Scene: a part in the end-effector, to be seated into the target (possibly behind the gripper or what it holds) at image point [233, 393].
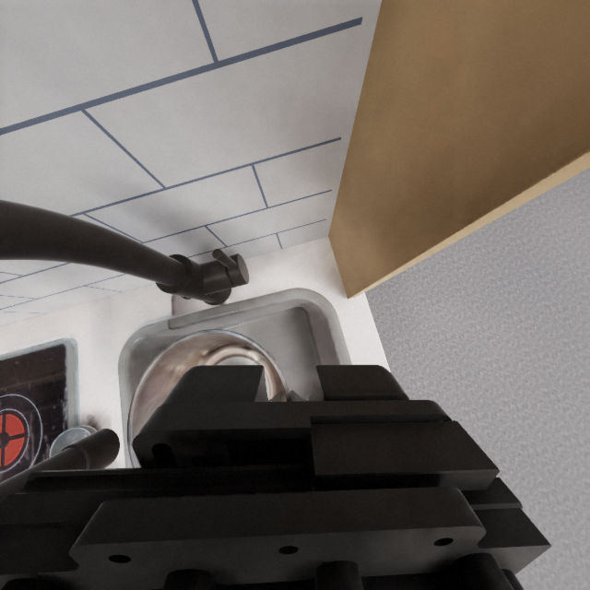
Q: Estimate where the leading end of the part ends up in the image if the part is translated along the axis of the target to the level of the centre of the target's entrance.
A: [239, 388]
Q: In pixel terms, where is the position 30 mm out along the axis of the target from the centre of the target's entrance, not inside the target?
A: [219, 406]
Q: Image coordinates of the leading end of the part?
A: [236, 391]
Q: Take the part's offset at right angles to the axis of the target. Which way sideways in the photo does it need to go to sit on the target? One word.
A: left
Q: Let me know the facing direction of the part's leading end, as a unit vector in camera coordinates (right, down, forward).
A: [0.09, 0.21, 0.97]
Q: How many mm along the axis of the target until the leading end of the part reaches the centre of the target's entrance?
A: 8.2 mm
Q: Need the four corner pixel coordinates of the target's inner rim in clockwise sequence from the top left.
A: [123, 340], [319, 288], [367, 457], [136, 511]
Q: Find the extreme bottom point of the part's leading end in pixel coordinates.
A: [232, 440]
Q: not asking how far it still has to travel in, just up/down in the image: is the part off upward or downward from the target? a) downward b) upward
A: b
